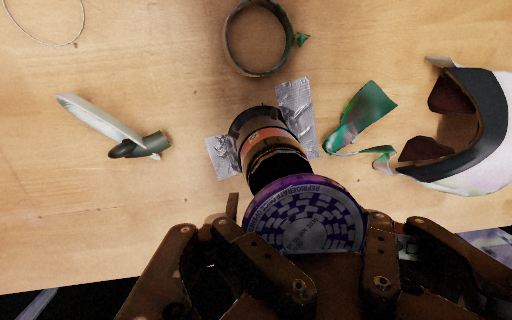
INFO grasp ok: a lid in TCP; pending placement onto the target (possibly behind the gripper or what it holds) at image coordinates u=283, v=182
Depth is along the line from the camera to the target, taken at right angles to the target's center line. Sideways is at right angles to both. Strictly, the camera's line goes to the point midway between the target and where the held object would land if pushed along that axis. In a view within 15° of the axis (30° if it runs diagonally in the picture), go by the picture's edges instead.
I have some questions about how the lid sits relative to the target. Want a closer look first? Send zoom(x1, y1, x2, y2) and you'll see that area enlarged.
zoom(160, 50, 380, 270)
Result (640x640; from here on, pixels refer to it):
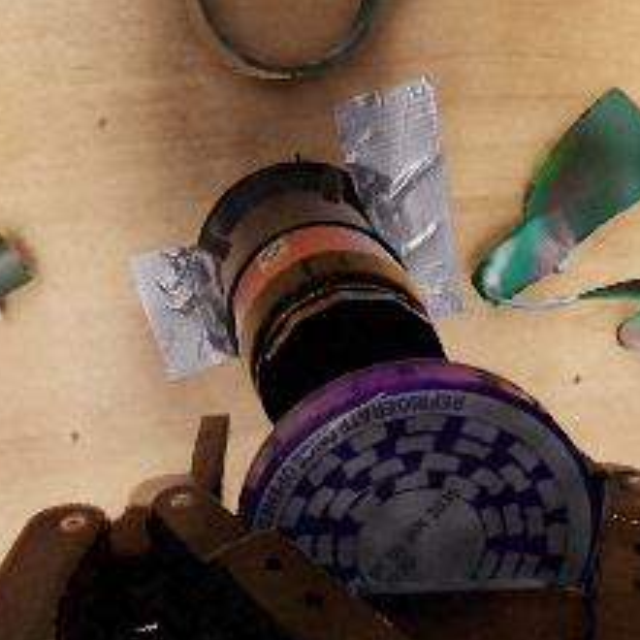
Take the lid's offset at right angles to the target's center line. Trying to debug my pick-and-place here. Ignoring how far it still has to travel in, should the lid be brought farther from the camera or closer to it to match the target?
Farther
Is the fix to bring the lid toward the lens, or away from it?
Away from the lens, 13.0 mm.
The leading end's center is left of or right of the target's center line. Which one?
left
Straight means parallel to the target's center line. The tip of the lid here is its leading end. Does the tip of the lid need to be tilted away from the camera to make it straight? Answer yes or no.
no
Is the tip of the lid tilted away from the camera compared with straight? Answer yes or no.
yes
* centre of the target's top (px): [358, 386]
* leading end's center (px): [408, 520]
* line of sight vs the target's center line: 31°
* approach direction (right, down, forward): [-0.10, -0.37, 0.92]
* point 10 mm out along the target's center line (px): [365, 401]
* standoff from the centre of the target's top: 75.8 mm
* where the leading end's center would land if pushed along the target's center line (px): [335, 356]
